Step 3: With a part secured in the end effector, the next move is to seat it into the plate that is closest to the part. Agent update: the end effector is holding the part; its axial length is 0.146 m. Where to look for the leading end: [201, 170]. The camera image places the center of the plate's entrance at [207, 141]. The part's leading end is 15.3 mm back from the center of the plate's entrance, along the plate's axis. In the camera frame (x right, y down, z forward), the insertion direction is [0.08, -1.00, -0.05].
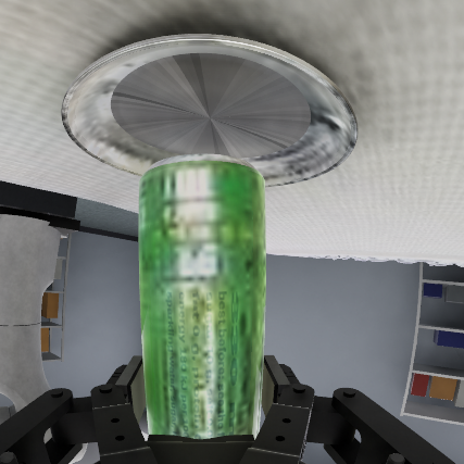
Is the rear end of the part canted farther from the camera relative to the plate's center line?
Yes
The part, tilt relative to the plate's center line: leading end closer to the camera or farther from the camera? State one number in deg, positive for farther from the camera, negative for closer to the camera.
-6
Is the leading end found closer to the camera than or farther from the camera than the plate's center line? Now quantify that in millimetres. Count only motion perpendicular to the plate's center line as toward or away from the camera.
1 mm farther
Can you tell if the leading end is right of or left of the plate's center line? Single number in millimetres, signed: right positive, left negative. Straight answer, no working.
-1
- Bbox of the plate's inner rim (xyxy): [67, 44, 350, 187]
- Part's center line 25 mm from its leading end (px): [202, 223]
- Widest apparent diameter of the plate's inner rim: 284 px
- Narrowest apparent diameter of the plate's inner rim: 140 px
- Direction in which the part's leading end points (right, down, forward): [-0.01, -0.99, -0.15]
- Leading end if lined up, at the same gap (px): [205, 170]
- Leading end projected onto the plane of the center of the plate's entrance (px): [204, 142]
